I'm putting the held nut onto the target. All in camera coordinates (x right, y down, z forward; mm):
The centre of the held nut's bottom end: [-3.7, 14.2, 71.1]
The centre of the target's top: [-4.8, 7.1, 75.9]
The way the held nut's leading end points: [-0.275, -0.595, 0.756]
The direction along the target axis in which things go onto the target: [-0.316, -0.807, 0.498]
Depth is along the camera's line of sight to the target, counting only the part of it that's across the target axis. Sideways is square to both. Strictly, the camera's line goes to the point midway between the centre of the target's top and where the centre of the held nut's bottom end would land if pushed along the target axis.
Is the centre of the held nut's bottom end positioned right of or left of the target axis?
left

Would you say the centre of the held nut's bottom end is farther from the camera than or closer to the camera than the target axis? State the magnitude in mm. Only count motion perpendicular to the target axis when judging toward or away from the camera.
closer, 0.5 mm

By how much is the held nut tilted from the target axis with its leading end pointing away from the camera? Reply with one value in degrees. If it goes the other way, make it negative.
+19
